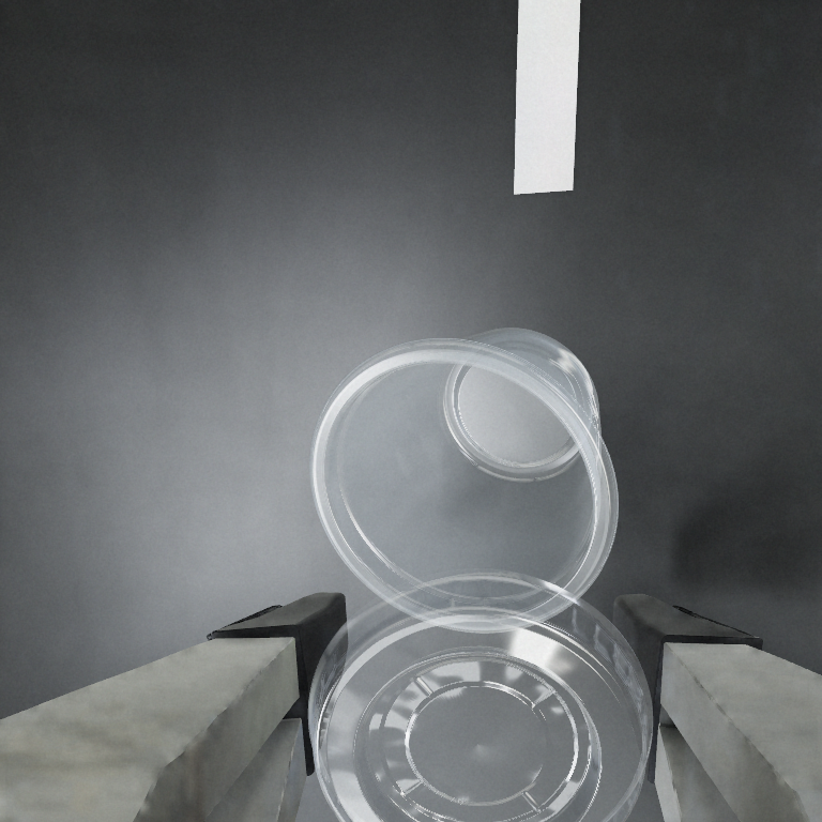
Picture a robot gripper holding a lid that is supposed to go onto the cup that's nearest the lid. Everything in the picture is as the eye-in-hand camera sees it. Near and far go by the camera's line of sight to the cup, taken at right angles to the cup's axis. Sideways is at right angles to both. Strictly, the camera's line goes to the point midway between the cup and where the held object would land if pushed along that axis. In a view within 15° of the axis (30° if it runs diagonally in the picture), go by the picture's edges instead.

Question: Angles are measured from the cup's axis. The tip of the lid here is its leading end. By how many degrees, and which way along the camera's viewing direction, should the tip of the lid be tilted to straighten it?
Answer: 10° toward the camera
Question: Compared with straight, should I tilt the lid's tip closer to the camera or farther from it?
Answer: Closer to the camera.
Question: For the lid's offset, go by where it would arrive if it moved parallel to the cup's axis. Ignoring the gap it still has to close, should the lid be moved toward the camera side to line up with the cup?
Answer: Yes
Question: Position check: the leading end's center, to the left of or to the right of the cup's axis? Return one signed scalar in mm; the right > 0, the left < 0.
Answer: 17.6
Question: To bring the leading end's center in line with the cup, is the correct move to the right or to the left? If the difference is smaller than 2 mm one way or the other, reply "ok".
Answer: Left
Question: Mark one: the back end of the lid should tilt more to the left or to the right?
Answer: left
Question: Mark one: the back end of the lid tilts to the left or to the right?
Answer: right
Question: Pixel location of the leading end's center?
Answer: (478, 724)
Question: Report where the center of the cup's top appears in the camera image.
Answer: (453, 496)
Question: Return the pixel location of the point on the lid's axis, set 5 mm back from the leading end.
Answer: (477, 747)
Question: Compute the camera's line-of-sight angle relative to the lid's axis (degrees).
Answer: 35
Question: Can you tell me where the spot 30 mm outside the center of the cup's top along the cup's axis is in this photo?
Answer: (369, 615)
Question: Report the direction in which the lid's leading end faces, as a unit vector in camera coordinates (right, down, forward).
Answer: [0.07, -0.30, 0.95]
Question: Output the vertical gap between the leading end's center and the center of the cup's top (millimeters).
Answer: 7.9
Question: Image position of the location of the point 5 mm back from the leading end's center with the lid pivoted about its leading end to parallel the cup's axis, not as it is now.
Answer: (467, 748)
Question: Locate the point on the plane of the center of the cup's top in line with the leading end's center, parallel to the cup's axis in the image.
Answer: (493, 689)
